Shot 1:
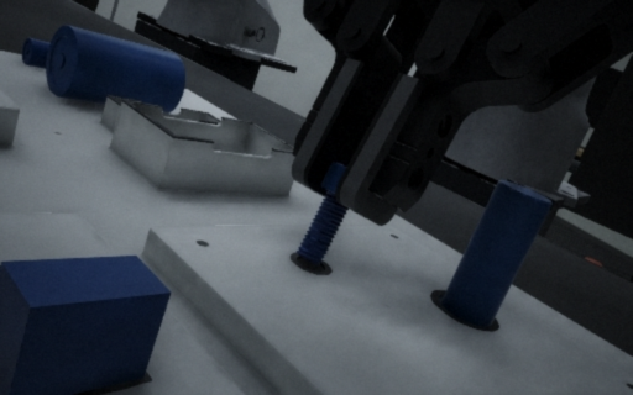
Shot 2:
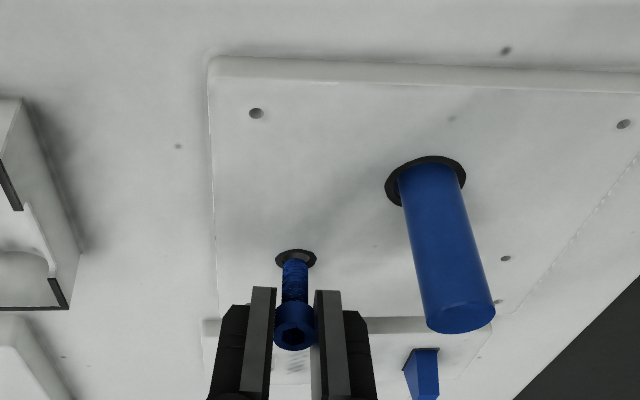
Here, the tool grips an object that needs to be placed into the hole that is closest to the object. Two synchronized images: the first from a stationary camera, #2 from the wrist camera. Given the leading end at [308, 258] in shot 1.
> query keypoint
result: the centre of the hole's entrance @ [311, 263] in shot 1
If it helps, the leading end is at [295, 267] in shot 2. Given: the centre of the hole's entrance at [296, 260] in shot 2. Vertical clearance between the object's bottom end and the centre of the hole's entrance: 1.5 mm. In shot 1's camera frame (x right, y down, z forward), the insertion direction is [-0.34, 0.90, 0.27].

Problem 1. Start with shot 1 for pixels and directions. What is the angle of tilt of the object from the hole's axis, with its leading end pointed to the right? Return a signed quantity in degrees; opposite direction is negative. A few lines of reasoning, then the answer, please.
Leading end at [308, 258]
10 mm back along its center line: [324, 227]
If it were straight, that would be at [320, 227]
The difference has a component of 3.4 px to the right
At about 3.57 px/mm, that's 3.4 / 3.57 = 1.0 mm
Its rear end leans asin(1.0 / 10) = 6° that way, so its leading end points to the left
=> -6
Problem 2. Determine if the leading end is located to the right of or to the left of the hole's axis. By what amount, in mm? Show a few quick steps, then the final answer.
Leading end at [308, 258], hole at [311, 263]
Gap along the axis ≈ 1.5 mm
Pushed straight in, it lands at [306, 263]
Its miss has a component of 4.4 px to the left
Scale that way ≈ 3.52 px/mm
Offset = 4.4 / 3.52 = 1.2 mm
=> Left, 1.2 mm
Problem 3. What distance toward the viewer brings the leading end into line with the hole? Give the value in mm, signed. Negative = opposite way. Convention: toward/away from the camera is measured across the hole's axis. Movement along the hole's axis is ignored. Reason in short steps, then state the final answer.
Shot 1: leading end at [308, 258], hole at [311, 263]
Shot 2: leading end at [295, 267], hole at [296, 260]
Let g be the gap along the axis, d the offset away from shot 1's camera, and s the offset to the right in shot 1
s ≈ -1.2 mm
In shot 1 it looks 0.9 mm out along the axis: 0.93 g + 0.37 d = 0.9
In shot 2 it looks 2.2 mm out along the axis: 0.84 g - 0.46 d - 0.28 s = 2.2
Solving: g = 1.5 mm, d = -1.3 mm
=> -1.3
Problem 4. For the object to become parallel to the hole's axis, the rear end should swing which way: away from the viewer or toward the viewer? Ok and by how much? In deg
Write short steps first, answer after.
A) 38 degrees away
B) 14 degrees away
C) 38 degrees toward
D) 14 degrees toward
If it were straight, the object would be seen about 69° from end-on
It's seen about 83° from end-on
Its rear end leans 83 - 69 = 14° away from the viewer, so its leading end points toward the viewer
=> D
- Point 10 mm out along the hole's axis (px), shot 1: [323, 232]
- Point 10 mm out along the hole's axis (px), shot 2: [297, 288]
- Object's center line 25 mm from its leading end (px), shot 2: [294, 329]
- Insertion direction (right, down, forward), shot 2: [-0.07, -0.78, 0.62]
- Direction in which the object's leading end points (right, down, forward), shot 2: [-0.02, -0.59, 0.80]
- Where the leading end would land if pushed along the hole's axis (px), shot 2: [295, 263]
